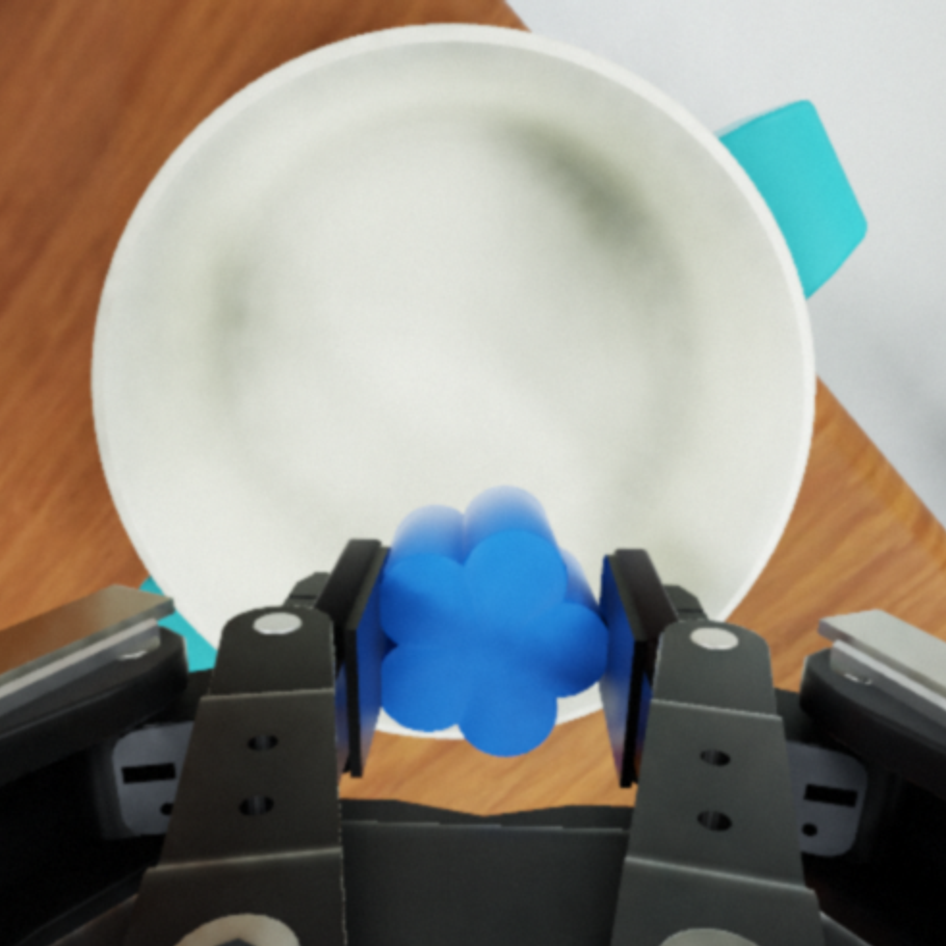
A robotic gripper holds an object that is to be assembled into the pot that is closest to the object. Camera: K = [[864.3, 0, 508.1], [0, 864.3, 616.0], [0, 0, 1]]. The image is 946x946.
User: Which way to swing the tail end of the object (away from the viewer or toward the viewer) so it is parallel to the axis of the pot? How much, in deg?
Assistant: 9° away

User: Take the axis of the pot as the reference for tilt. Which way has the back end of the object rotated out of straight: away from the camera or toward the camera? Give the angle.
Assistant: Toward the camera, 9°

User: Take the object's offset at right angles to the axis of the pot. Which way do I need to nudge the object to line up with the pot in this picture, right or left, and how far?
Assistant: Left, 1 mm

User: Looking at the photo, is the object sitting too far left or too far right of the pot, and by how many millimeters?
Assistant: Too far right, 1 mm

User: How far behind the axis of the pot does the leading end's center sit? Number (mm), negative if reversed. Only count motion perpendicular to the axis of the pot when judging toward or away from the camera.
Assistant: 24

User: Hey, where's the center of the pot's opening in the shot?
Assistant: (464, 451)

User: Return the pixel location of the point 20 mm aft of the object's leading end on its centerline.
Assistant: (485, 616)

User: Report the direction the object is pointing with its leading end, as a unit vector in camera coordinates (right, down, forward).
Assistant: [-0.04, -0.33, 0.94]

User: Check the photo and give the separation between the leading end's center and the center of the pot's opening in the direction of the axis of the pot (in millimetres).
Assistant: 7

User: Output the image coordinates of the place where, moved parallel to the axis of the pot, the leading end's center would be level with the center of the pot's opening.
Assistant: (482, 566)

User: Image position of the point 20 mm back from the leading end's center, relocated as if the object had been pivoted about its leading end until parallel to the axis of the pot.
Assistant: (488, 632)

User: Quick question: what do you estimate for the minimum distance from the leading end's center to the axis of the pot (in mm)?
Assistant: 24
